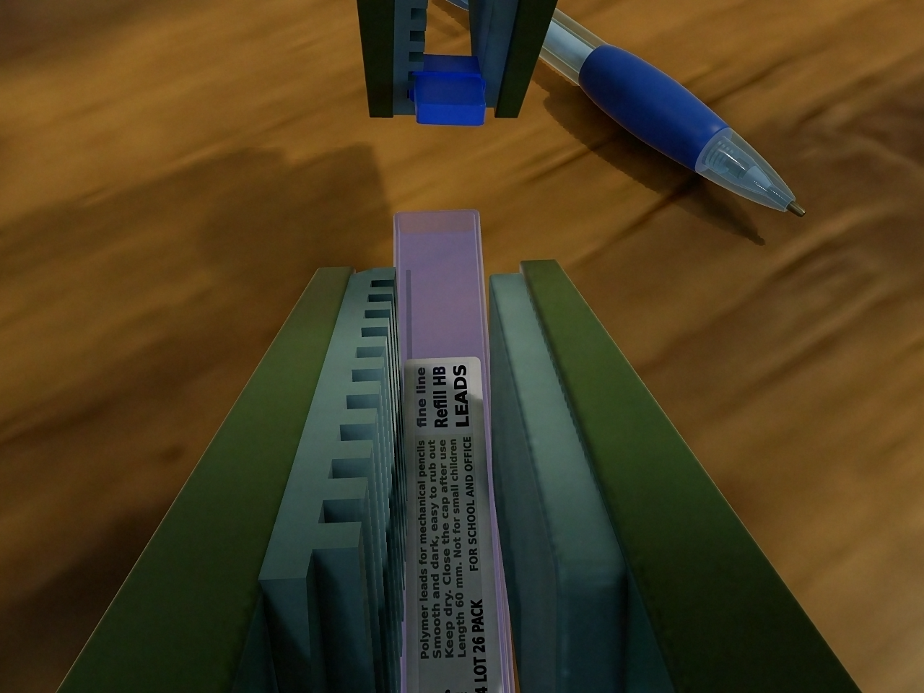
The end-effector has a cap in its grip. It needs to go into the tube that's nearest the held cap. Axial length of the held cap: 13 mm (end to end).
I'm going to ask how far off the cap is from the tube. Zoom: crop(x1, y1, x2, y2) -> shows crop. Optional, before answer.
crop(290, 0, 630, 340)
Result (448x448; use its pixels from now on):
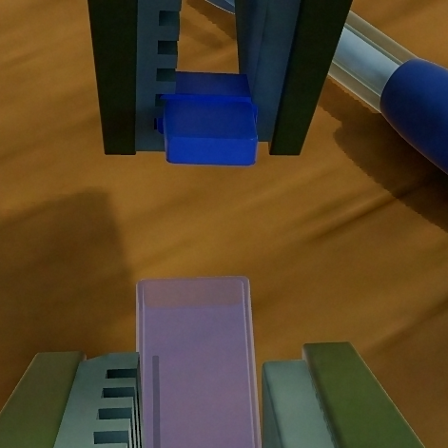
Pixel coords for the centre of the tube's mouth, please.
(193,293)
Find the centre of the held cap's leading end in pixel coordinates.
(212,151)
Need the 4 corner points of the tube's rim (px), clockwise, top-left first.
(142,282), (243,278), (242,304), (144,308)
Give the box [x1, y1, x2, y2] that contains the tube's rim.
[142, 278, 243, 308]
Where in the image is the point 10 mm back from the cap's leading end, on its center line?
(206,103)
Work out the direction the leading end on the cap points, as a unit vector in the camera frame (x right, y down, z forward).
[0.08, 0.71, -0.70]
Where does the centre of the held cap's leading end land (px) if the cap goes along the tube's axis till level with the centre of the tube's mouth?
(218,273)
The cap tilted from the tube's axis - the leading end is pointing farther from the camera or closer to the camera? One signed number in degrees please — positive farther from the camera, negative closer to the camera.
-11
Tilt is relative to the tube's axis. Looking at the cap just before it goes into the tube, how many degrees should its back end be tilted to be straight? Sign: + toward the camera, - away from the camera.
+11°
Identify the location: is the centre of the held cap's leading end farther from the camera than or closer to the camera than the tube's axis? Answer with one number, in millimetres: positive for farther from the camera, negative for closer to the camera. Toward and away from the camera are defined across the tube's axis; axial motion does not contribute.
-2.6
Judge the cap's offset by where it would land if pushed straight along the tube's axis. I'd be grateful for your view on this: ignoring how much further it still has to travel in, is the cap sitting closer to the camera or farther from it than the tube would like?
closer
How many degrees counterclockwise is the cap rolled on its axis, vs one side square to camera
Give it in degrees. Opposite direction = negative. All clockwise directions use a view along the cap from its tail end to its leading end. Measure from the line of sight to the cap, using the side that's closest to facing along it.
+11
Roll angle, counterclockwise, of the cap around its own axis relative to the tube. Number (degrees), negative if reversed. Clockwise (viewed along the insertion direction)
+6
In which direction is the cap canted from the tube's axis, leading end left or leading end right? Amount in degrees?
2° right
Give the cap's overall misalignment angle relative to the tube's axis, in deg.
11
